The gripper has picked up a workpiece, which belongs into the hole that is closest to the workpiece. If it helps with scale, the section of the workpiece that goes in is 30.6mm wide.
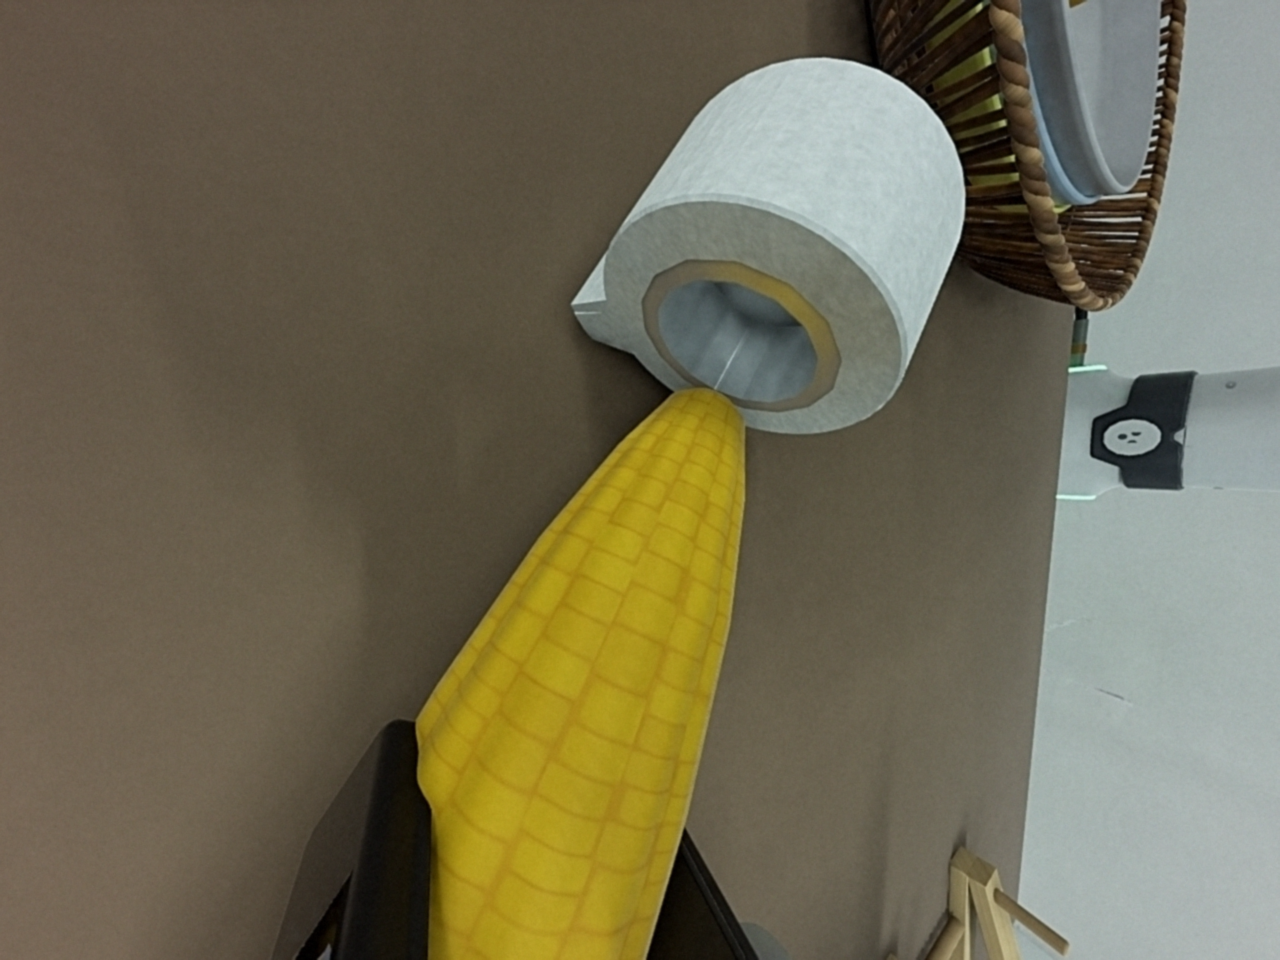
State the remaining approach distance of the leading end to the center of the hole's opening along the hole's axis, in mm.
2.6 mm
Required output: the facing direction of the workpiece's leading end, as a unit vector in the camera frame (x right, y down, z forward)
[0.41, -0.86, 0.31]
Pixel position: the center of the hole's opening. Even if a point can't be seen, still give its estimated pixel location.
[731, 350]
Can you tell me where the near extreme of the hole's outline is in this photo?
[761, 292]
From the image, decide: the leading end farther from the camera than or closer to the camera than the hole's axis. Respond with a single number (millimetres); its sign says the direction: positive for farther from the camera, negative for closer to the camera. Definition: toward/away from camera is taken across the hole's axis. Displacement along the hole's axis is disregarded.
17.9
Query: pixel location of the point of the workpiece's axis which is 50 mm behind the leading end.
[621, 605]
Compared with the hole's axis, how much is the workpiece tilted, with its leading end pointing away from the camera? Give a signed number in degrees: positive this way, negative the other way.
5.8
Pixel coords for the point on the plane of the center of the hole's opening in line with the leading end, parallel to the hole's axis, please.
[715, 394]
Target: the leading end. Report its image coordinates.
[710, 402]
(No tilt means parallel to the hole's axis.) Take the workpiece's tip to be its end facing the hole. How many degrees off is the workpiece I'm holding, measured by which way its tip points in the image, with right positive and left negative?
-3.9°
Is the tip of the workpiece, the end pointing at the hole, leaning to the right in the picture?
No
